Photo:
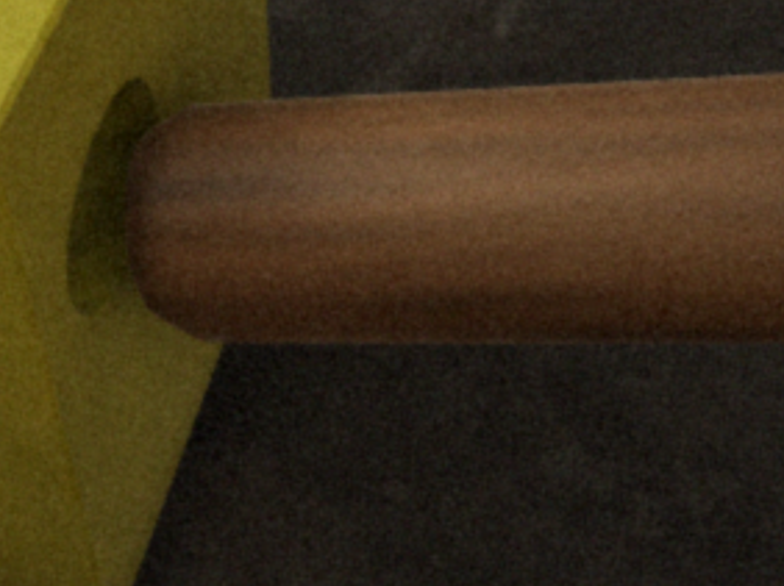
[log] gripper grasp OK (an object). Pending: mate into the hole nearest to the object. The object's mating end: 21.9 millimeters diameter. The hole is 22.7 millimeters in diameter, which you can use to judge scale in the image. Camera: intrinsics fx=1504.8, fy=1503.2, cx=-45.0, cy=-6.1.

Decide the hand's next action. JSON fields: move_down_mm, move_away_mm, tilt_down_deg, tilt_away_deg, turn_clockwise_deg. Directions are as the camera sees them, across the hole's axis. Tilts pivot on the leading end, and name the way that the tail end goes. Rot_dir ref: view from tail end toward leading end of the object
{"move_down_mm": -1.5, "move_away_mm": -3.0, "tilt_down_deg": 15, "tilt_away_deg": 4, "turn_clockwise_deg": 0}
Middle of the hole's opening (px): (114, 196)
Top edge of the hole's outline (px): (142, 79)
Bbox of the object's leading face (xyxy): [118, 125, 180, 322]
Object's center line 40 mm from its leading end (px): (610, 212)
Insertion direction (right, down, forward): [-0.89, -0.19, 0.41]
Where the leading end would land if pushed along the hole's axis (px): (118, 214)
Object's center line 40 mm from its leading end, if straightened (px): (603, 341)
